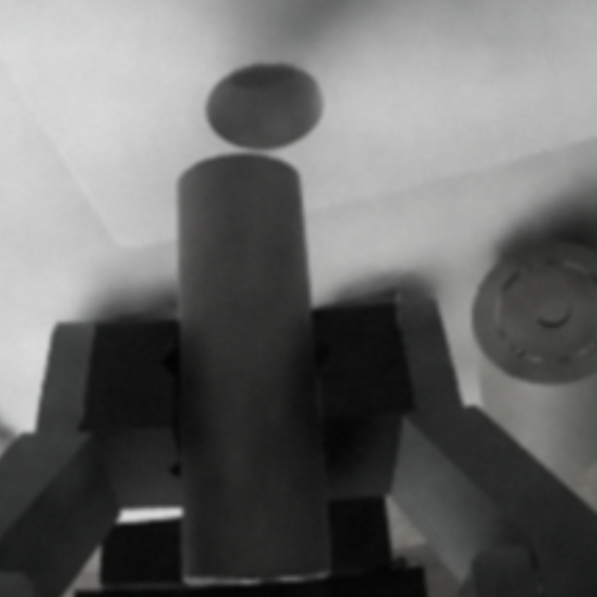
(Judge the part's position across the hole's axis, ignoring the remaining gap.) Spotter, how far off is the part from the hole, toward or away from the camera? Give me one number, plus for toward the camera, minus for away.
+2 mm
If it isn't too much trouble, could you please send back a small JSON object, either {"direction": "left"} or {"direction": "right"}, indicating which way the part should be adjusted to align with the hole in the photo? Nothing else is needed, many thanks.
{"direction": "right"}
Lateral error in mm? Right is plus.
-5 mm
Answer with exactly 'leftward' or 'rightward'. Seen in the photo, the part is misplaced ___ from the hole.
leftward
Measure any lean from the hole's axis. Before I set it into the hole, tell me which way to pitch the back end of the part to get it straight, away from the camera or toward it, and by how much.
Toward the camera by 14°
